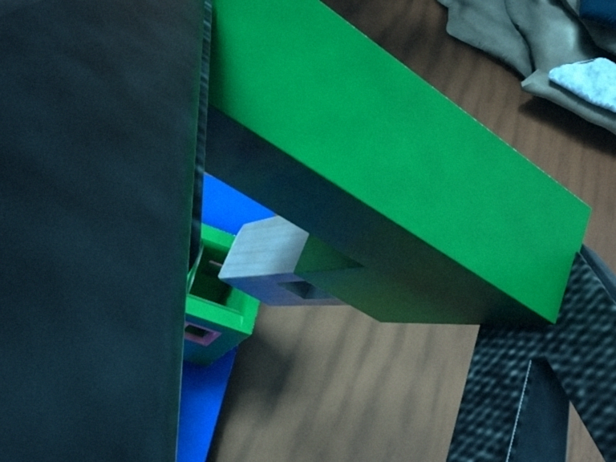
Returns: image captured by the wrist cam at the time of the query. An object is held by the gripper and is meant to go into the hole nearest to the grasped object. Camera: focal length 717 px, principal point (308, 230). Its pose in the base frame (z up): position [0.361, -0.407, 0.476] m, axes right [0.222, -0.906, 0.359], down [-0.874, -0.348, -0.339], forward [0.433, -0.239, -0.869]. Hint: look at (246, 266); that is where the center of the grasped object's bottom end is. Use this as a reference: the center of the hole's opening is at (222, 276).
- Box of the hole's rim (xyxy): [185, 240, 258, 314]
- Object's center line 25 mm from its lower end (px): (298, 260)
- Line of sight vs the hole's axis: 22 degrees
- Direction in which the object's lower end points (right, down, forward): [-0.49, 0.10, 0.86]
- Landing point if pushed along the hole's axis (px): (214, 299)
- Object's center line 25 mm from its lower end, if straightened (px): (281, 229)
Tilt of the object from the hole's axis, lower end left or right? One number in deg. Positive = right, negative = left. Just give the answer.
-9
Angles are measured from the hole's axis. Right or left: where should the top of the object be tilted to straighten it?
left
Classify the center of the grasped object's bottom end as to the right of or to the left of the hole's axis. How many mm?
2.0 mm left
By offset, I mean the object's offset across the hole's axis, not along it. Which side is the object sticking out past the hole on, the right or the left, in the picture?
left
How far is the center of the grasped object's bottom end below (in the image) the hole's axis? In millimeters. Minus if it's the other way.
6.6
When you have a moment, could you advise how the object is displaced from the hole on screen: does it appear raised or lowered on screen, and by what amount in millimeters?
Lowered, 6.6 mm
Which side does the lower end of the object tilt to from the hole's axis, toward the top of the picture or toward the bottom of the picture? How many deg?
13 degrees up
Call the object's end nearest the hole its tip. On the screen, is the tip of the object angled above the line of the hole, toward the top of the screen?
Yes
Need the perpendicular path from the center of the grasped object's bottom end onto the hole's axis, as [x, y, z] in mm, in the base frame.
[6.9, -0.3, 0.0]
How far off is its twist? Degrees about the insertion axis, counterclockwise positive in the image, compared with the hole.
-5
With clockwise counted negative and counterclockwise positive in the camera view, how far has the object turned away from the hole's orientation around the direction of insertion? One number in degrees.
-5°
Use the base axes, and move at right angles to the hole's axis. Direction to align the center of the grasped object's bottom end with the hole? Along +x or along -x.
+x
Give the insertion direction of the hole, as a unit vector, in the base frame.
[0.00, 0.00, -1.00]
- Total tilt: 16 degrees
